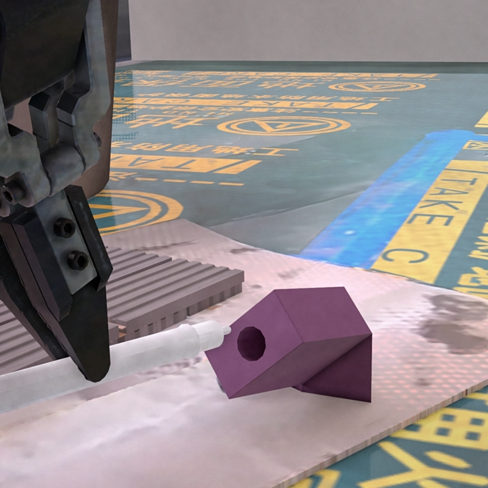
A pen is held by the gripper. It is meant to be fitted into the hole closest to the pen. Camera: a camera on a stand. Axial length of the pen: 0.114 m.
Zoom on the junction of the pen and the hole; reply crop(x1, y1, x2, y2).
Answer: crop(100, 230, 300, 430)
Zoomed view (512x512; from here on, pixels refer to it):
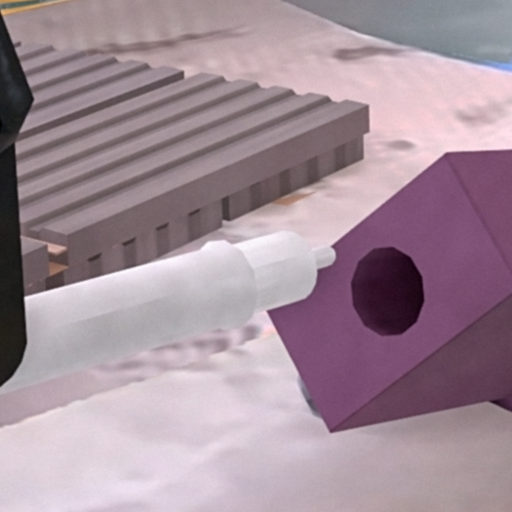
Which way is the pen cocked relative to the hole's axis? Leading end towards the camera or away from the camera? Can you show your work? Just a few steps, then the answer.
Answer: If it were straight, the pen would be seen about 37° from end-on
It's seen about 43° from end-on
Its rear end leans 43 - 37 = 6° away from the camera, so its leading end points towards the camera
Answer: Towards
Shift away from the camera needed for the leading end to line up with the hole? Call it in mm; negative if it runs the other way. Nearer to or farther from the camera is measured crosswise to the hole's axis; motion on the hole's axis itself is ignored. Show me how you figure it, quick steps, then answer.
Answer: Leading end at [332, 253], hole at [387, 291]
Gap along the axis ≈ 14.3 mm
Pushed straight in, it lands at [392, 247]
Its miss has a component of 10.3 px towards the camera
Scale that way ≈ 5.8 px/mm
Offset = 10.3 / 5.8 = 1.8 mm
Answer: 1.8
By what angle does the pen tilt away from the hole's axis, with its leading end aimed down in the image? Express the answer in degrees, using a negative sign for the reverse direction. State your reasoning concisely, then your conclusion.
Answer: Leading end at [332, 253]
50 mm back along its center line: [56, 332]
If it were straight, that would be at [80, 278]
The difference has a component of 51.4 px down in the image
At about 8.47 px/mm, that's 51.4 / 8.47 = 6.1 mm
Its rear end leans asin(6.1 / 50) = 7° that way, so its leading end points up in the image
Answer: -7
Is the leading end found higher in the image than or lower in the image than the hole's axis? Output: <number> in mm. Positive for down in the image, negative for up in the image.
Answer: -6.0
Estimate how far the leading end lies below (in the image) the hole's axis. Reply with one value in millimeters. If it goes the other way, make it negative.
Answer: -6.0
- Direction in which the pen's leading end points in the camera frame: [0.65, -0.12, 0.75]
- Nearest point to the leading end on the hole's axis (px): [326, 299]
